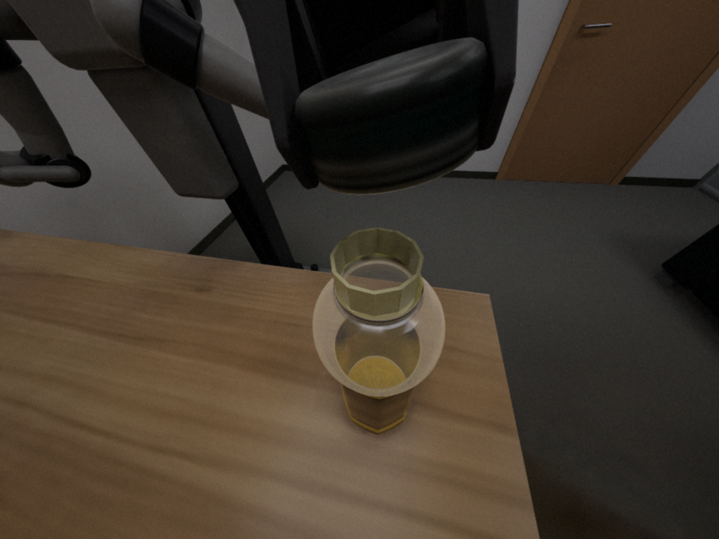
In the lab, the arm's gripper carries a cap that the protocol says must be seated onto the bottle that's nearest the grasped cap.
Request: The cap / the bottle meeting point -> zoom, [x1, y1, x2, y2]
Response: [170, 0, 590, 420]
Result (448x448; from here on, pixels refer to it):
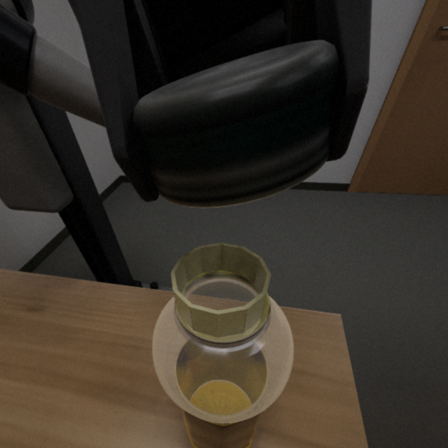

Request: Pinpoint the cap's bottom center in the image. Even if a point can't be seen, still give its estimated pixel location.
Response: (236, 165)

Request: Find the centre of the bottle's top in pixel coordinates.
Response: (219, 273)

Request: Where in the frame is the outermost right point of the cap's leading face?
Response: (326, 145)

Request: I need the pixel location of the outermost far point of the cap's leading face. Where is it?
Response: (235, 140)

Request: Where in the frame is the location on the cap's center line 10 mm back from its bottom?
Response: (230, 118)

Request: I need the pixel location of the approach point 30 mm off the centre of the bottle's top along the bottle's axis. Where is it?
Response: (219, 192)

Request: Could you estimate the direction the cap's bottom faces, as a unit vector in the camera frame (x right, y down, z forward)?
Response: [0.24, 0.67, 0.70]

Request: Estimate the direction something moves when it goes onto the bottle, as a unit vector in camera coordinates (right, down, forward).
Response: [0.06, 0.67, 0.74]

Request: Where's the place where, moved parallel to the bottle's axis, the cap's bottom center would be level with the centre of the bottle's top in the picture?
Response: (231, 267)

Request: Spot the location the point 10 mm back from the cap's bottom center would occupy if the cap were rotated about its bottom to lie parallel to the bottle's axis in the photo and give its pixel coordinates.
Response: (238, 117)

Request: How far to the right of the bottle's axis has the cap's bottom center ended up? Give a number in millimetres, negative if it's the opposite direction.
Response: +4.1

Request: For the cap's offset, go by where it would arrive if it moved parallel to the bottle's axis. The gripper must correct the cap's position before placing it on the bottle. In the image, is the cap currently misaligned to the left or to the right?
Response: To the right

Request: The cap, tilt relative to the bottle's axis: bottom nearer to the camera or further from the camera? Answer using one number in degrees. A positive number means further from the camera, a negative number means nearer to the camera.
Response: -1

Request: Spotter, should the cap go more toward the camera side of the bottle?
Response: Yes

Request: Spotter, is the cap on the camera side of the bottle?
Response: No

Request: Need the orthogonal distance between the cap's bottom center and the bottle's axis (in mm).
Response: 5.1
